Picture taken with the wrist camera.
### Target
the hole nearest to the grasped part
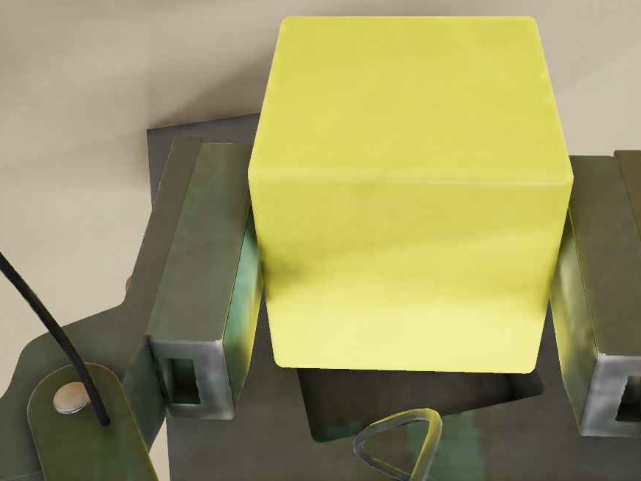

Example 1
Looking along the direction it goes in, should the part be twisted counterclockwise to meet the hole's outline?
Yes.
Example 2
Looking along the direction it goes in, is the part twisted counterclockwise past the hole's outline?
No.
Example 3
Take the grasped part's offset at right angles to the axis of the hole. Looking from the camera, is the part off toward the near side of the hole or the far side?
Near side
